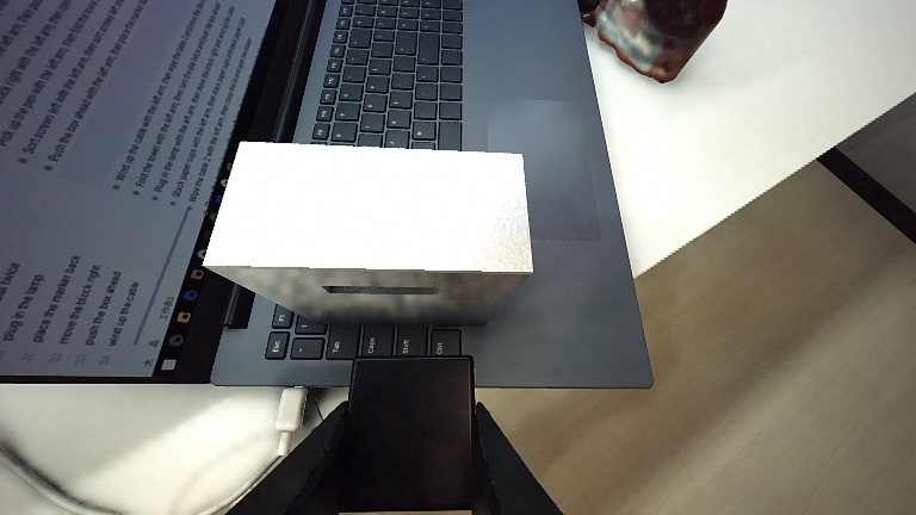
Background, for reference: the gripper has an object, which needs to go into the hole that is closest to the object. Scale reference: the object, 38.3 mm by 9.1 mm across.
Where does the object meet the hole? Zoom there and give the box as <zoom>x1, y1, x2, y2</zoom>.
<zoom>220, 135, 600, 515</zoom>
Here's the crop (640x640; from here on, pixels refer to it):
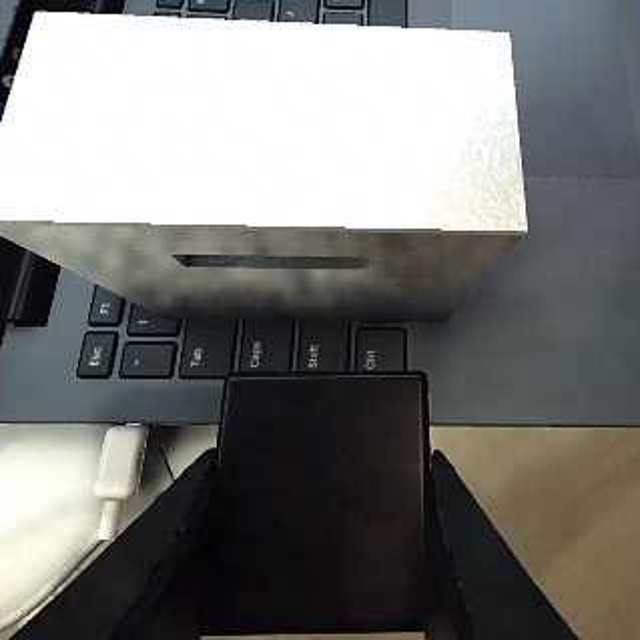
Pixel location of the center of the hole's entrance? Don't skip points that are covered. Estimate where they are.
(275, 262)
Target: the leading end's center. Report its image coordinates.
(328, 373)
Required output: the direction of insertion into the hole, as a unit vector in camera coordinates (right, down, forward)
[0.00, -0.93, 0.36]
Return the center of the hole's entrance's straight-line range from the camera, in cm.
11.4 cm
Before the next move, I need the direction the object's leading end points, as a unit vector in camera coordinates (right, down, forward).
[-0.01, -0.91, 0.41]
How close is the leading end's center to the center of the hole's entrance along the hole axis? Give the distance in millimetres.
21.6 mm
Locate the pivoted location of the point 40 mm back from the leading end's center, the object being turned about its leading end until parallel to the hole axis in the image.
(317, 624)
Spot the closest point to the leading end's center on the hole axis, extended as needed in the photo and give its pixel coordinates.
(265, 372)
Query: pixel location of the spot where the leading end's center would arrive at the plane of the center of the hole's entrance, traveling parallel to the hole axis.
(333, 264)
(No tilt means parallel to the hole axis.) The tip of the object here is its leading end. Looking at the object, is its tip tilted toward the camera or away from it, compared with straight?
away
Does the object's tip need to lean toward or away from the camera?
It needs to lean toward the camera.
